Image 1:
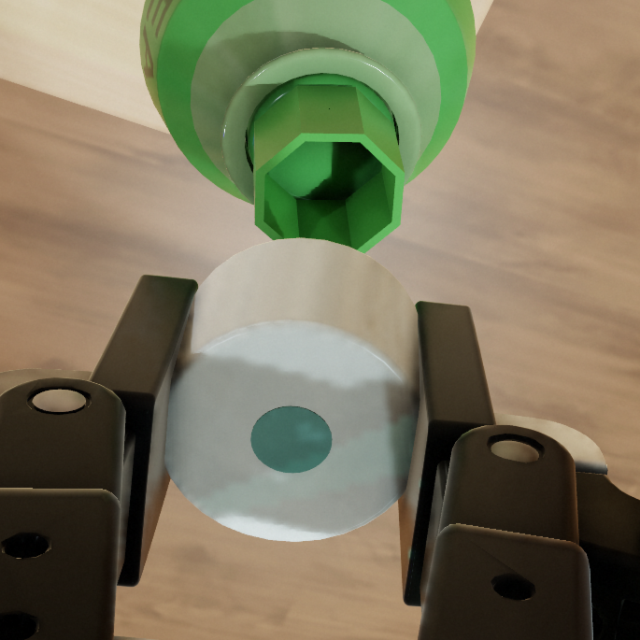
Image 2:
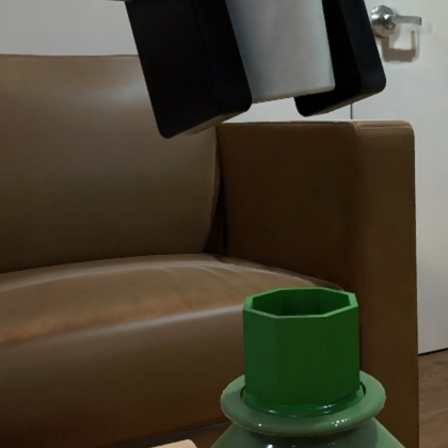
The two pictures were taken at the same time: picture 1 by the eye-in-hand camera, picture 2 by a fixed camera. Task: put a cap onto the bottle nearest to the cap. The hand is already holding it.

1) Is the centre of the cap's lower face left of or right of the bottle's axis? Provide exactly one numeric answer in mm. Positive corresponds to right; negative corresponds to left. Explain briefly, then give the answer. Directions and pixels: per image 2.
Leading end at [262, 102], bottle at [300, 301]
Gap along the axis ≈ 41.0 mm
Pushed straight on, it lands at [268, 304]
Its miss has a component of 32.4 px left
Scale that way ≈ 4.91 px/mm
Offset = 32.4 / 4.91 = 6.6 mm
=> -6.6

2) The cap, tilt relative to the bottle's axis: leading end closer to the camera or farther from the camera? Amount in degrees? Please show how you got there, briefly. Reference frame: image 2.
If it were straight, the cap would be seen about 91° from end-on
It's seen about 90° from end-on
Its rear end leans 91 - 90 = 1° closer to the camera, so its leading end points farther from the camera
=> 1 degree farther

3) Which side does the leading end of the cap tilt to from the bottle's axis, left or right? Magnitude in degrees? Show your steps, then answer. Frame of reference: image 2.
Leading end at [262, 102]
10 mm back along its center line: [253, 52]
If it were straight, that would be at [260, 51]
The difference has a component of 7.0 px left
At about 5.04 px/mm, that's 7.0 / 5.04 = 1.4 mm
Its rear end leans asin(1.4 / 10) = 8° that way, so its leading end points right
=> 8 degrees right

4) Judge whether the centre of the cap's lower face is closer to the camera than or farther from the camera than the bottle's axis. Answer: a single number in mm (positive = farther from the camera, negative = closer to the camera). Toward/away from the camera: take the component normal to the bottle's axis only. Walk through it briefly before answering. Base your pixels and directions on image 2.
Image 2: leading end at [262, 102], bottle at [300, 301]
Image 1: leading end at [304, 340], bottle at [329, 199]
Let g be the gap along the axis, d the offset away from image 2's camera, and s the offset to the right in image 2
s ≈ -6.6 mm
In image 2 it looks 39.1 mm out along the axis: 0.97 g + 0.26 d + 0.01 s = 39.1
In image 1 it looks -5.4 mm across the axis (right is positive): 0.79 d + 0.62 s = -5.4
Solving: g = 40.8 mm, d = -1.7 mm
=> -1.7

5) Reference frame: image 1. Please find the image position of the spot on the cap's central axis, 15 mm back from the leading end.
[295, 410]

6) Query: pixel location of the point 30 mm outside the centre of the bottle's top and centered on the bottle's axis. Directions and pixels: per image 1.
[343, 311]

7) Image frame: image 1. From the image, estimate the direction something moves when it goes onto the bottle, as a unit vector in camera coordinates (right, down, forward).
[-0.15, -0.50, 0.85]

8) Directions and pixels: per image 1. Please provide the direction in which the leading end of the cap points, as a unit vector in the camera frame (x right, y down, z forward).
[-0.05, -0.42, 0.91]

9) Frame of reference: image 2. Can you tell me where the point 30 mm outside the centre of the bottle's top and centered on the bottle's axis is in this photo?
[296, 155]

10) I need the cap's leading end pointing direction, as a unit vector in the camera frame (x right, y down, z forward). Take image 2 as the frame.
[0.16, 0.98, 0.07]

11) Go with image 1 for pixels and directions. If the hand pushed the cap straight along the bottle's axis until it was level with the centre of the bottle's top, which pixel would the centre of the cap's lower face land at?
[292, 180]

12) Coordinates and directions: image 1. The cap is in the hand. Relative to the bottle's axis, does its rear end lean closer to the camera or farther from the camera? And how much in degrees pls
5 degrees closer

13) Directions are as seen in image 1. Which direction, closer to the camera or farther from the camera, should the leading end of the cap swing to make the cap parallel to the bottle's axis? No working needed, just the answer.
Closer
